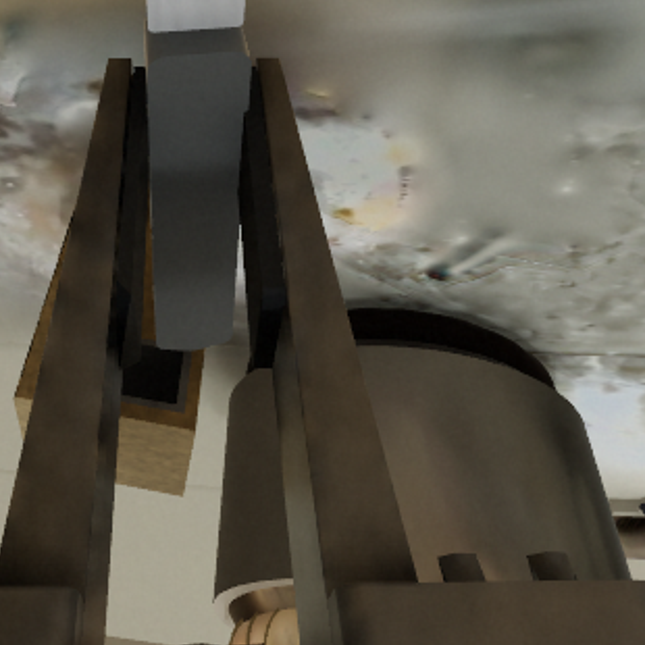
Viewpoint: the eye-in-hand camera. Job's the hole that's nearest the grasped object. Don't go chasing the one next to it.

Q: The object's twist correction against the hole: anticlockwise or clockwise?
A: The twist correction is clockwise.

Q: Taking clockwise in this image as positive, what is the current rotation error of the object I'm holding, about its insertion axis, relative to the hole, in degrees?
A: -13.9°

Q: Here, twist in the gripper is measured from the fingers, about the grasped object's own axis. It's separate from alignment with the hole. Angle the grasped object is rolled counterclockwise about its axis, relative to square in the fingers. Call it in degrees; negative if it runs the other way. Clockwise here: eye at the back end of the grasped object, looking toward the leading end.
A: 5.4

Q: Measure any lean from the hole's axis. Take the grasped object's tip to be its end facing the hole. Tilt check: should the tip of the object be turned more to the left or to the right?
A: left

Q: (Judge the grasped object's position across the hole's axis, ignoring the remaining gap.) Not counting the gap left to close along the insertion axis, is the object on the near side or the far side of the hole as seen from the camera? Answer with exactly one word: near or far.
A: far

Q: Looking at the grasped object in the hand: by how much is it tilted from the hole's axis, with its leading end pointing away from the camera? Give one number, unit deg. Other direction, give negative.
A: 0.3
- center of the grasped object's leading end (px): [191, 324]
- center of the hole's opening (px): [145, 371]
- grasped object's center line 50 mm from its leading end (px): [193, 206]
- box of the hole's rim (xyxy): [104, 339, 183, 404]
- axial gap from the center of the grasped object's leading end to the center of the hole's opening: 23 mm
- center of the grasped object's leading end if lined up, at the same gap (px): [147, 330]
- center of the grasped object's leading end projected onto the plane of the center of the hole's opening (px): [185, 365]
